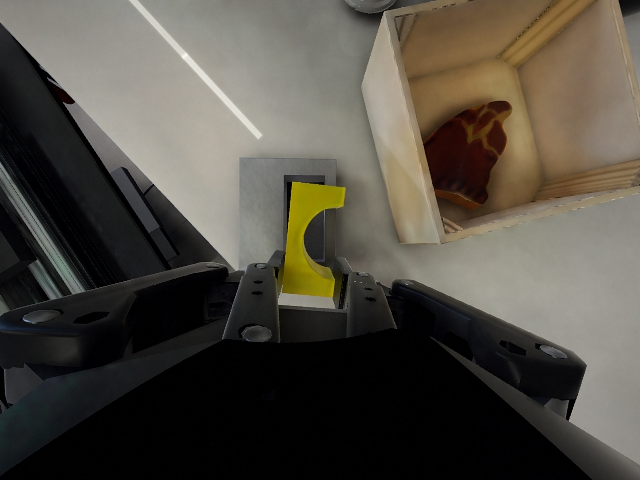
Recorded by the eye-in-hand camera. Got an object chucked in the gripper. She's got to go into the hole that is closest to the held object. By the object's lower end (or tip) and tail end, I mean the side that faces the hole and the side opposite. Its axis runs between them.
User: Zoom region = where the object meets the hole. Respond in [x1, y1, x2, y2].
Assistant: [170, 120, 390, 340]
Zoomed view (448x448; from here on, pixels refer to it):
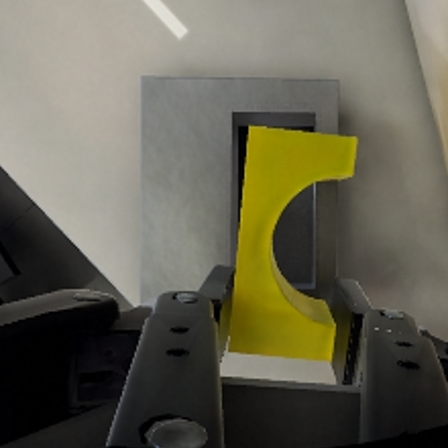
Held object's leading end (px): [289, 236]
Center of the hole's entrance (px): [273, 200]
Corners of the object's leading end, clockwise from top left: [255, 139], [342, 149], [321, 329], [238, 321]
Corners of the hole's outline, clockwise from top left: [231, 111], [316, 112], [314, 289], [230, 289]
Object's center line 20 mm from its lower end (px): [290, 242]
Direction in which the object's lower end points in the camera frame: [-0.05, -0.10, 0.99]
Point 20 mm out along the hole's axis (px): [270, 195]
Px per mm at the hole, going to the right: 2.9
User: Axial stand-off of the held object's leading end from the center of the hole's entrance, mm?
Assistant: Hard to tell from nearly end-on: roughly 0 to 15 mm. A side view would settle it.
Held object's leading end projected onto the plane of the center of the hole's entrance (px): [289, 236]
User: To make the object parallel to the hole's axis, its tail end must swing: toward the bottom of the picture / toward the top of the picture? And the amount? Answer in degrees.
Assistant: 5° up
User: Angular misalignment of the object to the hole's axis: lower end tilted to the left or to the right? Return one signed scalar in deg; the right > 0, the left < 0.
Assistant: -1
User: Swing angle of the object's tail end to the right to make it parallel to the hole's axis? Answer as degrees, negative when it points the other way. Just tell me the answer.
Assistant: -1
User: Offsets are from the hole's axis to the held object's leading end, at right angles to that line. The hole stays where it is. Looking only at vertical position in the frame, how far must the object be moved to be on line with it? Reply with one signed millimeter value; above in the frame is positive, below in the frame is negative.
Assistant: +12.6 mm
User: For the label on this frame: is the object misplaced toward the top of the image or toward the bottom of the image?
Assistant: Bottom
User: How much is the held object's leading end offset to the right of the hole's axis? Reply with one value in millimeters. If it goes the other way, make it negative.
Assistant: 5.7
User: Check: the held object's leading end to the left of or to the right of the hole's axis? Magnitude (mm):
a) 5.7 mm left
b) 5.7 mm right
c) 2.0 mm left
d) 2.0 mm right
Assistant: b
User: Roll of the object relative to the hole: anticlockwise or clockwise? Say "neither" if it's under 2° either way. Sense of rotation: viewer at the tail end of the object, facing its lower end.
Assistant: Clockwise
